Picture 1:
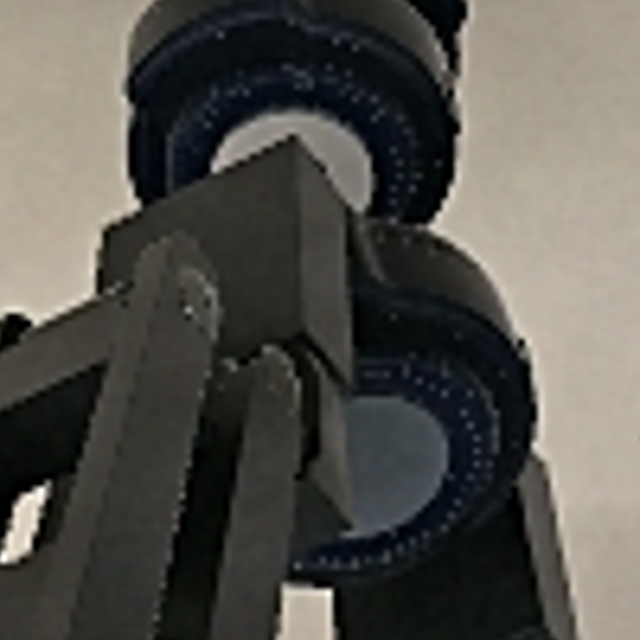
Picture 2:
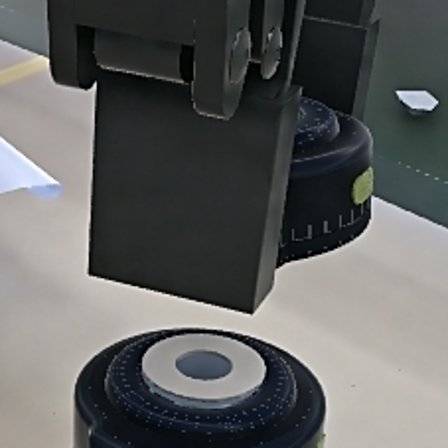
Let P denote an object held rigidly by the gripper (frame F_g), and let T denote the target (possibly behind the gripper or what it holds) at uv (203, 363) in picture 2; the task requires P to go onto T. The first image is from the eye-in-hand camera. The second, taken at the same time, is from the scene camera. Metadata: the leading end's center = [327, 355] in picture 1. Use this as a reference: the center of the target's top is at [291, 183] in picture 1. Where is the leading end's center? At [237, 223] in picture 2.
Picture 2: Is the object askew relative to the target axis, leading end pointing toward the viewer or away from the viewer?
Toward

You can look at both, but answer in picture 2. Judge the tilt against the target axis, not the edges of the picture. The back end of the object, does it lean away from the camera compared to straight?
Yes

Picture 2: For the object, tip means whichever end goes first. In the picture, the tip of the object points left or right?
right

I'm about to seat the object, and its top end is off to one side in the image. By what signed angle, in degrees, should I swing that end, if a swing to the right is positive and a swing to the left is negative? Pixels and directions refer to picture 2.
6°

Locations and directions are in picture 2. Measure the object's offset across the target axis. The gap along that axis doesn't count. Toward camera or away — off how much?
6.3 mm away from the camera.

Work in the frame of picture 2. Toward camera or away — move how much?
6.3 mm toward the camera.

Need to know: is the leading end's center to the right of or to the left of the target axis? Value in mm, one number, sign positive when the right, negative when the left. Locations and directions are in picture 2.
2.6

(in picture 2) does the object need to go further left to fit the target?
yes
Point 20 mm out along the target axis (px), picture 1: [293, 338]
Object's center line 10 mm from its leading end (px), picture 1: [349, 441]
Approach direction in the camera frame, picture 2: [-0.06, 0.85, 0.52]
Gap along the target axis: 14.8 mm
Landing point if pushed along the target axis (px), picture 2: [228, 337]
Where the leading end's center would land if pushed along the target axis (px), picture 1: [323, 241]

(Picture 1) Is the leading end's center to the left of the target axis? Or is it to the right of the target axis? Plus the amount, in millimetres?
Right, 2.7 mm

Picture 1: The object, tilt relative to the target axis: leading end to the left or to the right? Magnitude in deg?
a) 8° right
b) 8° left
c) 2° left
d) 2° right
b

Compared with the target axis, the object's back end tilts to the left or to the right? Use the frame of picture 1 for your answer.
Right
